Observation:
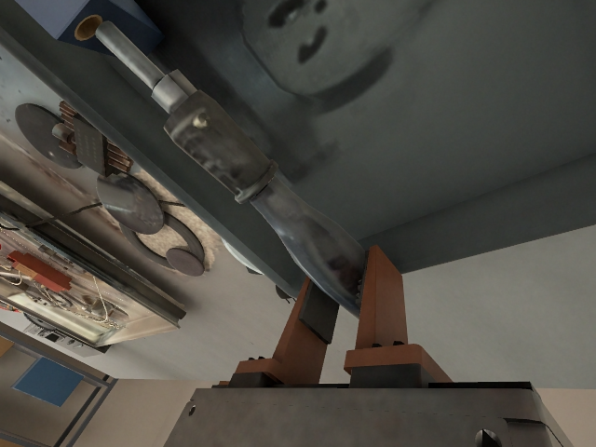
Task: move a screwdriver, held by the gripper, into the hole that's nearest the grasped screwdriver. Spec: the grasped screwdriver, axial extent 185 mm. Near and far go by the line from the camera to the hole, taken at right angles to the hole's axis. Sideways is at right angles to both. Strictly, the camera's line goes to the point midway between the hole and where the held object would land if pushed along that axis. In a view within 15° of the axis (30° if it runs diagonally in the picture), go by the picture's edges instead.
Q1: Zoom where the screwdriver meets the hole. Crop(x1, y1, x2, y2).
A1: crop(70, 0, 180, 110)
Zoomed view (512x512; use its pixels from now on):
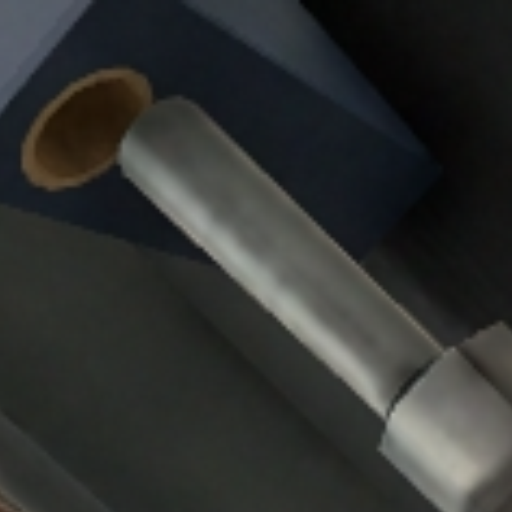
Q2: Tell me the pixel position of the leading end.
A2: [151, 131]
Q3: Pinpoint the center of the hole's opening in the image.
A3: [88, 129]
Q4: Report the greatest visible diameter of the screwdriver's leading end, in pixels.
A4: 98
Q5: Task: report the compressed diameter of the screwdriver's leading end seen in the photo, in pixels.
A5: 54
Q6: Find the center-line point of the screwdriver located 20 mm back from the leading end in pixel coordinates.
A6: [376, 360]
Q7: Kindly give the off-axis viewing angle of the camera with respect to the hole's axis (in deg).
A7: 66
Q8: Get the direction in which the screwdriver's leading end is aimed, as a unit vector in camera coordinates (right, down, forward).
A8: [-0.64, -0.66, -0.40]
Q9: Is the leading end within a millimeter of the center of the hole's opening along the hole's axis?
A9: Yes
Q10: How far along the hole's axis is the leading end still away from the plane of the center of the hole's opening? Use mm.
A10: 0.7 mm
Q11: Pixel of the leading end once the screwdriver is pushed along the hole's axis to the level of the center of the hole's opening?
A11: [143, 122]
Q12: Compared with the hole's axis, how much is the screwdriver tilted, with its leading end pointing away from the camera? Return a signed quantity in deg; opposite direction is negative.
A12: 0
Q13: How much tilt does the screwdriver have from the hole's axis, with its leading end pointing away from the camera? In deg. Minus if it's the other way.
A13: 0
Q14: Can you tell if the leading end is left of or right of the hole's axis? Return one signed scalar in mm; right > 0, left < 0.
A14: 3.3
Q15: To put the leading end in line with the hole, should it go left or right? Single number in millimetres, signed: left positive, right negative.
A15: 3.3
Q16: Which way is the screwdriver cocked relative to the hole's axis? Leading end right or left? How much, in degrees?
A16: 1 degree left
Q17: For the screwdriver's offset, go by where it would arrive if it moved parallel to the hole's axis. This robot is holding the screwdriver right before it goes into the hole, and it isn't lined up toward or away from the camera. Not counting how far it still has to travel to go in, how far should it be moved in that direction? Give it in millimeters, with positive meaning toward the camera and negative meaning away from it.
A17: +3.9 mm
